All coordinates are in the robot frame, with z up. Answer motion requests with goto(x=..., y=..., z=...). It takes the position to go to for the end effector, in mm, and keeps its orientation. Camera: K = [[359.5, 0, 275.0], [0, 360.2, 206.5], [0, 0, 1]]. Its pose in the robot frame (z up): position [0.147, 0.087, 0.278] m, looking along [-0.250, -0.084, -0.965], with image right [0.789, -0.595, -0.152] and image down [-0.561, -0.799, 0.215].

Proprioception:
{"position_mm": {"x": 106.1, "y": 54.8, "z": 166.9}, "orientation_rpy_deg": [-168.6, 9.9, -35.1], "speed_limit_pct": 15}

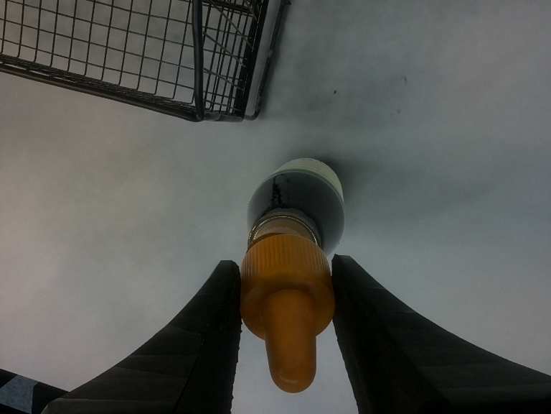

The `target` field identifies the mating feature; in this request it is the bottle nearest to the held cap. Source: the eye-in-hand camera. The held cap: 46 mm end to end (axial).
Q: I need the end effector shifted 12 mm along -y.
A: goto(x=106.1, y=42.8, z=166.9)

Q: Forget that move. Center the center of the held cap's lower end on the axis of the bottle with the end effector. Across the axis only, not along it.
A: goto(x=102.6, y=56.7, z=166.9)
